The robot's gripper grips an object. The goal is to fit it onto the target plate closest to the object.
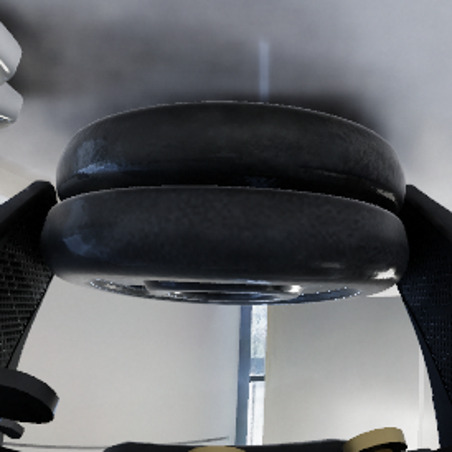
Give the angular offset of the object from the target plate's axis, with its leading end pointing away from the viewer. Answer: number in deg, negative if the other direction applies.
1
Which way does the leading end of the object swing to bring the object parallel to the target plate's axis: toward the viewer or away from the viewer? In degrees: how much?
toward, 1°
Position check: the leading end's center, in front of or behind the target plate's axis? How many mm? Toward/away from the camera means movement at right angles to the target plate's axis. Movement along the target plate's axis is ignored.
Hard to tell from this view: probably between 6.0 mm in front and 3.0 mm behind. A closer look or another angle would help.
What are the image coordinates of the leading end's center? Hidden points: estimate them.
[225, 237]
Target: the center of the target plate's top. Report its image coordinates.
[227, 227]
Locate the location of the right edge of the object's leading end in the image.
[391, 235]
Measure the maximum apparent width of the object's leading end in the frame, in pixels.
352 px
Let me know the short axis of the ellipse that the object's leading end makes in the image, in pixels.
80 px
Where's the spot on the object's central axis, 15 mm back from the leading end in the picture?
[223, 292]
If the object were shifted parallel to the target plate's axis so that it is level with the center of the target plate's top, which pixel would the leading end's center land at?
[225, 226]
